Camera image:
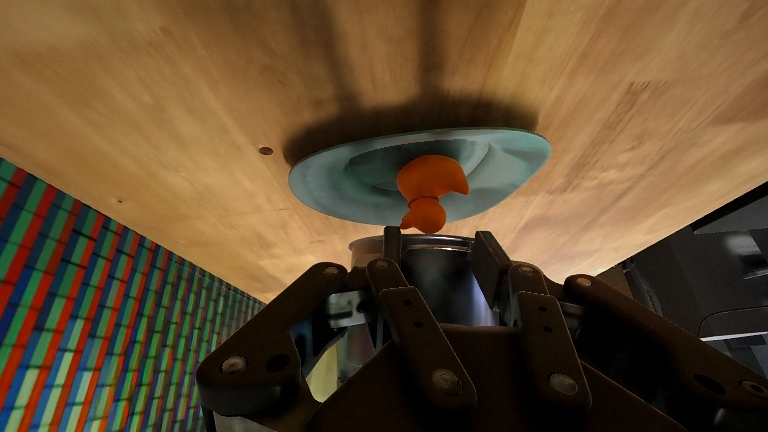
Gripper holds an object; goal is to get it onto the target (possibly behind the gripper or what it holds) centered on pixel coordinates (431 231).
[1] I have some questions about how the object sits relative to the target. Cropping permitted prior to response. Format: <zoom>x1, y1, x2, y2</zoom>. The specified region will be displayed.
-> <zoom>320, 130, 570, 380</zoom>
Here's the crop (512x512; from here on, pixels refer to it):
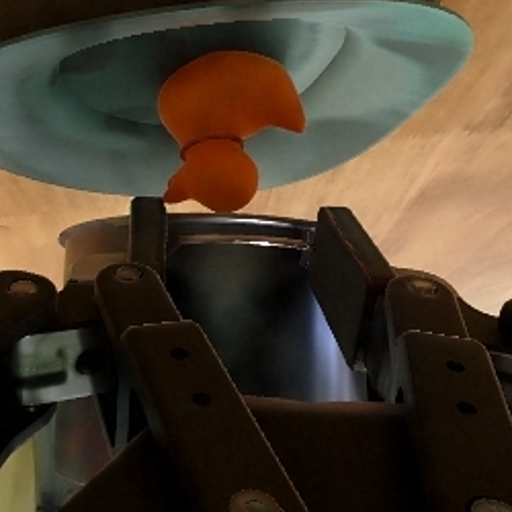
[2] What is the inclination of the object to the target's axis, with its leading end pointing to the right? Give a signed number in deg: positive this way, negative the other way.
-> 9
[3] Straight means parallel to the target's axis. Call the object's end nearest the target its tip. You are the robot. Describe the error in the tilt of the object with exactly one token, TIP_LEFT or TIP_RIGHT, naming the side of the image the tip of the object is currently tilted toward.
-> TIP_RIGHT
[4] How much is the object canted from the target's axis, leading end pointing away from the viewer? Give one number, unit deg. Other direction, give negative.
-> -9
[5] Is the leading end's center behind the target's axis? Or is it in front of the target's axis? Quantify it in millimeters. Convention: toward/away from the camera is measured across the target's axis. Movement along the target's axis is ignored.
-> in front, 2 mm
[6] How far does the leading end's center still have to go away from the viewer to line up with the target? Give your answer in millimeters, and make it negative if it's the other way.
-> 2
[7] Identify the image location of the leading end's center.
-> (209, 243)
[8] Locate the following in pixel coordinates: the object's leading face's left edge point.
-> (61, 241)
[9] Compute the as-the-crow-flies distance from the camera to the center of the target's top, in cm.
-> 23.0 cm
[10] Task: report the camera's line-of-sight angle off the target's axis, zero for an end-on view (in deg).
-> 68°
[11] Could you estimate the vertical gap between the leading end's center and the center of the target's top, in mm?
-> 12 mm
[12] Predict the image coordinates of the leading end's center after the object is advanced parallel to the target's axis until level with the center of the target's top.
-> (204, 207)
